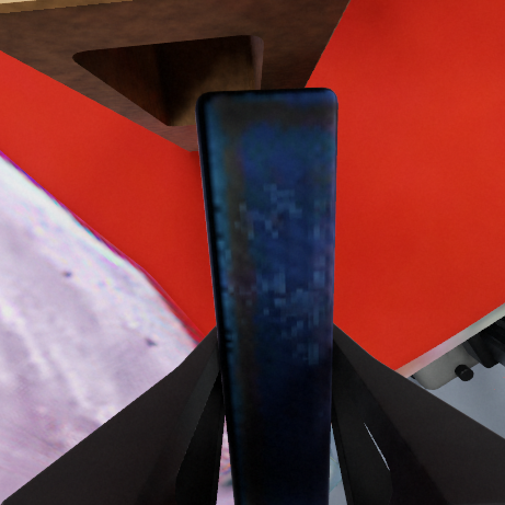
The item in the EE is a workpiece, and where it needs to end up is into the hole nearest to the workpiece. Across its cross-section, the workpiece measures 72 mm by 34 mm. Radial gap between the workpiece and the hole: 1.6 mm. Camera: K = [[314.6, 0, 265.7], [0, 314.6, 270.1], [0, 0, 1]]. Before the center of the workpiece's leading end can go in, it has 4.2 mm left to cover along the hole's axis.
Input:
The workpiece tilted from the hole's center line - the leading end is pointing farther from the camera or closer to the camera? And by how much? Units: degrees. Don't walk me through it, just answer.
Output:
2° closer
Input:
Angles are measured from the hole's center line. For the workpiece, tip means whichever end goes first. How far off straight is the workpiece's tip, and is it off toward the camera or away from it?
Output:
2°, toward the camera
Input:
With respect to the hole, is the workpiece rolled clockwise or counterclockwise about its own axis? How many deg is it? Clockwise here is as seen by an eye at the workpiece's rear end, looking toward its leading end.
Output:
1° counterclockwise
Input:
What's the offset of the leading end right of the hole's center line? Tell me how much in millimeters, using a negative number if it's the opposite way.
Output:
19.5
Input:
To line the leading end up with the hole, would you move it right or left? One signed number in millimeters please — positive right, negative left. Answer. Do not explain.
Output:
-19.5
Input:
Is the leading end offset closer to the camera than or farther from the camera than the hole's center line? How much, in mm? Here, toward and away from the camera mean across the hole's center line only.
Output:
8.2 mm farther
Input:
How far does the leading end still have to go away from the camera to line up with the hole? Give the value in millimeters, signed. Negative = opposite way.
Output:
-8.2
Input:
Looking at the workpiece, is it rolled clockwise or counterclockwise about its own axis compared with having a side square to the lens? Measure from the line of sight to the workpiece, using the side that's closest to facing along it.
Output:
clockwise
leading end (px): (262, 113)
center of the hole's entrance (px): (198, 98)
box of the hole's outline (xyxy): [62, 32, 264, 127]
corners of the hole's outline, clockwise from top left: (62, 53), (264, 32), (258, 117), (168, 127)
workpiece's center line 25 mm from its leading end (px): (266, 191)
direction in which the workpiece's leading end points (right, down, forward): [-0.04, -0.95, -0.30]
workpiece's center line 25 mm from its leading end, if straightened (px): (270, 191)
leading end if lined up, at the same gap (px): (200, 113)
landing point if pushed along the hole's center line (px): (261, 99)
